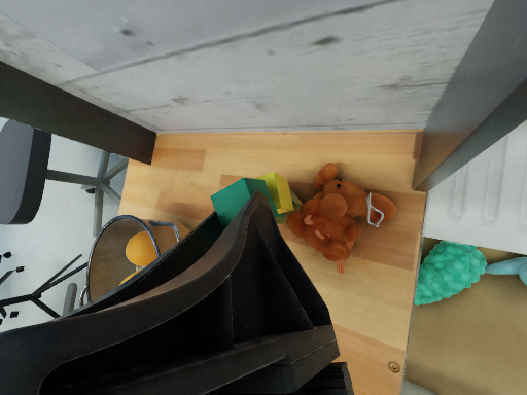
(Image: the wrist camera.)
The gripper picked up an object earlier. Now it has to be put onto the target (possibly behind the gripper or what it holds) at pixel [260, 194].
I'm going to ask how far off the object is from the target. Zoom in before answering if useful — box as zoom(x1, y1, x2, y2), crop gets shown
zoom(190, 160, 310, 280)
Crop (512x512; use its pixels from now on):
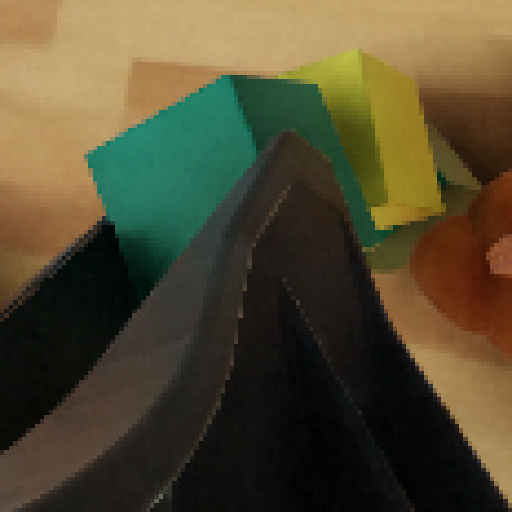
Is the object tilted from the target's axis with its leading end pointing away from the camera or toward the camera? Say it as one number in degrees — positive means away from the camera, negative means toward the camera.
2
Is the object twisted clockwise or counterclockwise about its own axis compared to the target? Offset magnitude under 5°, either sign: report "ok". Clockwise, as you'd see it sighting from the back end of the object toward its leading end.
Counterclockwise
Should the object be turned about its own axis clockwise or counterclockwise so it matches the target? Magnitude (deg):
Clockwise, 9°
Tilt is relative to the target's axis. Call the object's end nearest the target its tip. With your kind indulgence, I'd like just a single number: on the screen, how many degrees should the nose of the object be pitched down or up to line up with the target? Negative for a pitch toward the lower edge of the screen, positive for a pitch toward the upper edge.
-8°
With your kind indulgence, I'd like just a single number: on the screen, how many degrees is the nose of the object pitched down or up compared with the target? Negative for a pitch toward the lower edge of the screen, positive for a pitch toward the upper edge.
+8°
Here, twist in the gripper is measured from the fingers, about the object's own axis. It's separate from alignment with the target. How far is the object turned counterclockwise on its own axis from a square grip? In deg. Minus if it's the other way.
3
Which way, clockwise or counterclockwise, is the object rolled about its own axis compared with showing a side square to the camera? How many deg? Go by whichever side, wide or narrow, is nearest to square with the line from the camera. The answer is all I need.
Counterclockwise, 16°
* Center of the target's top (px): (299, 145)
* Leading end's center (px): (281, 194)
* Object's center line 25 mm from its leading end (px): (201, 205)
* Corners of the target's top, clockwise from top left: (216, 94), (358, 44), (391, 203), (242, 243)
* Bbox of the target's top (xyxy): [216, 44, 391, 243]
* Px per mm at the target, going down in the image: 5.6
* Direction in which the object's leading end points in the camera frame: [0.44, -0.03, 0.90]
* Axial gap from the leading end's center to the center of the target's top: 4 mm
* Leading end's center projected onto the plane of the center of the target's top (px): (292, 196)
